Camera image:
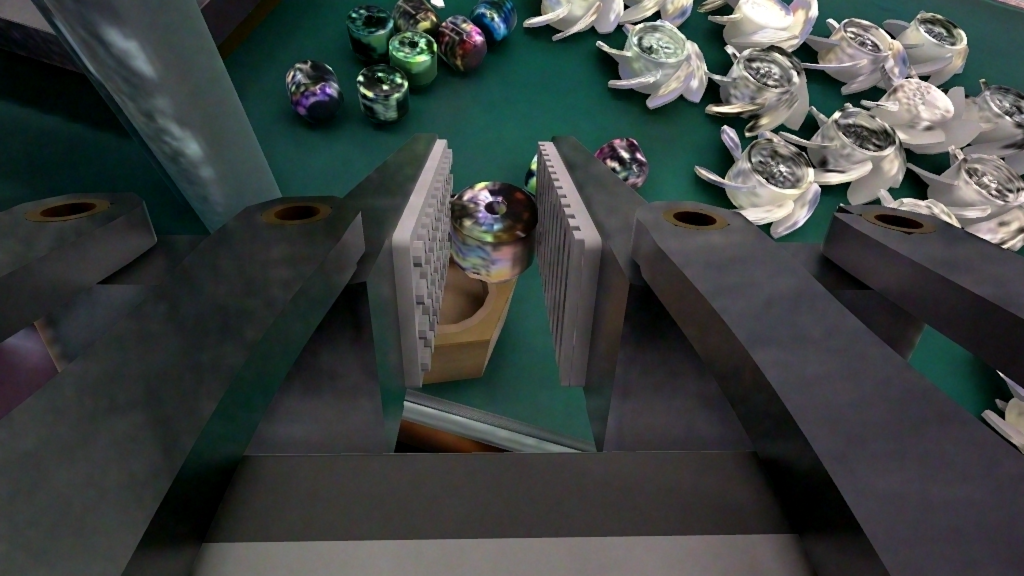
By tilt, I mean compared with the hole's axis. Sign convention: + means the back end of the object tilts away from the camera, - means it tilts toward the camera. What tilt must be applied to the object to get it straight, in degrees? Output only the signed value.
-12
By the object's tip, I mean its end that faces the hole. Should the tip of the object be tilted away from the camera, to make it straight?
Yes
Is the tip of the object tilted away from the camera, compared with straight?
No
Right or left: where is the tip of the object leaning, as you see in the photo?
right
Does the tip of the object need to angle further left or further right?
Further left
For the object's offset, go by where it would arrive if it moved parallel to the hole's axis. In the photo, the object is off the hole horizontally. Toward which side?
The right side
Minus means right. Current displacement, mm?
-11.8 mm
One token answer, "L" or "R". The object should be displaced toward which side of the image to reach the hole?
L
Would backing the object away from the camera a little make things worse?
No
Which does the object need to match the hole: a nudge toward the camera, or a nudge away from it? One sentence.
It needs a nudge away from the camera.
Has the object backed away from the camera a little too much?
No
